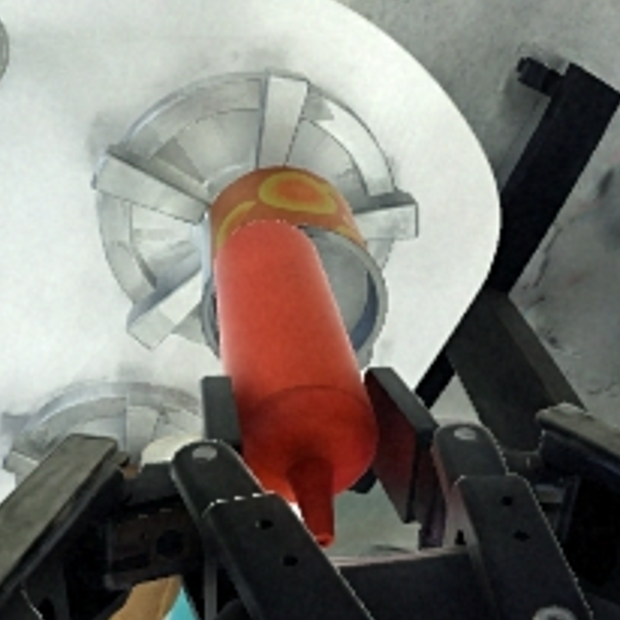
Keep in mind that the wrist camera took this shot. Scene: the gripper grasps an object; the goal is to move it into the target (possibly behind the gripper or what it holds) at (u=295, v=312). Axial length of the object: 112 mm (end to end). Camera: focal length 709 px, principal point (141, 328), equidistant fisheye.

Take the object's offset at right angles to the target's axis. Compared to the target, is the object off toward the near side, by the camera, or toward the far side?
Toward the near side, 22.7 mm.
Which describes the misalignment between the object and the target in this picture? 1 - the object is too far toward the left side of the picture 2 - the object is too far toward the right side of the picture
1
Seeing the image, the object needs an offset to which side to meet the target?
The right
